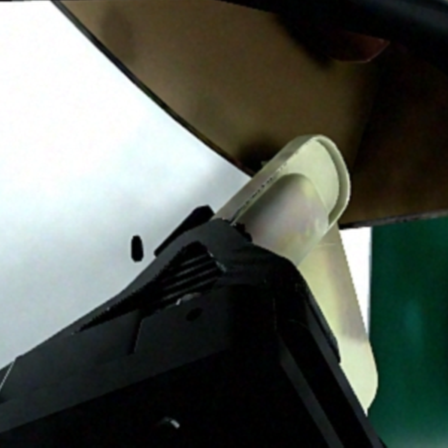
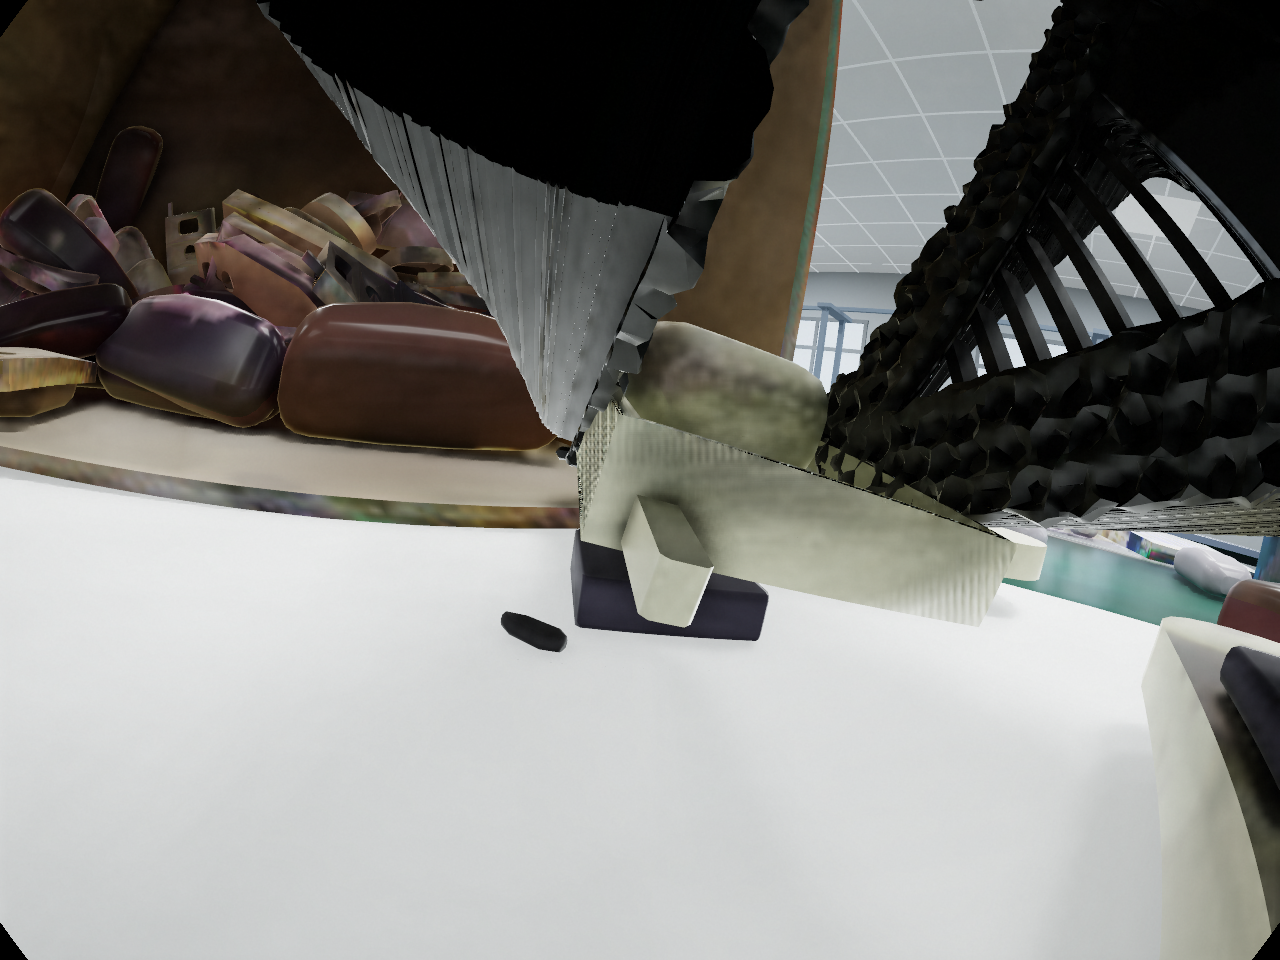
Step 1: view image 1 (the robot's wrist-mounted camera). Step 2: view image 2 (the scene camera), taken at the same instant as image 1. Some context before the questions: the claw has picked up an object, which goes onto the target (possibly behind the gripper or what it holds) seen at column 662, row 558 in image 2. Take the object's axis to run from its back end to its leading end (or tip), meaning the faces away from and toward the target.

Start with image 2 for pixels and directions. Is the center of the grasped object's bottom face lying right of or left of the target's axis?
right
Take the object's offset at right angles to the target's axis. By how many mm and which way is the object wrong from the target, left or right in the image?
1 mm right
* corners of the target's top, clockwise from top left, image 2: (573, 526), (717, 543), (775, 596), (579, 577)
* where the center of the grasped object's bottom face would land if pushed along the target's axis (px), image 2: (666, 559)
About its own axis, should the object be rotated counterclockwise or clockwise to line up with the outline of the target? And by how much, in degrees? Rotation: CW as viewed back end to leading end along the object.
clockwise, 1 degree
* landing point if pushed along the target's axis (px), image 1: (207, 256)
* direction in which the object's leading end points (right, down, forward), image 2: [-0.31, 0.92, 0.23]
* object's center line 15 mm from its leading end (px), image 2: (719, 346)
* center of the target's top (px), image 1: (207, 254)
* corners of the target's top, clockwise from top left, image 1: (209, 202), (246, 256), (204, 308), (162, 251)
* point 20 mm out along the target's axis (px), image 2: (684, 424)
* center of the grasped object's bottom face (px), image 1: (239, 251)
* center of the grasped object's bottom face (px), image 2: (686, 446)
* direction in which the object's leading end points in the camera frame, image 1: [-0.66, -0.01, 0.75]
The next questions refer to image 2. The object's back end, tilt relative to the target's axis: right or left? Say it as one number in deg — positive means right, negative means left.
9
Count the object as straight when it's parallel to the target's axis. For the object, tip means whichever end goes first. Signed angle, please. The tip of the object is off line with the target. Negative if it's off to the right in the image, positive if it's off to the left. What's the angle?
9°
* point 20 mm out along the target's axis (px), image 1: (245, 249)
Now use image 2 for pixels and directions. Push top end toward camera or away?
away
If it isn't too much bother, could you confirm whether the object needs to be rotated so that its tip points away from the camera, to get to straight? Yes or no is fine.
No
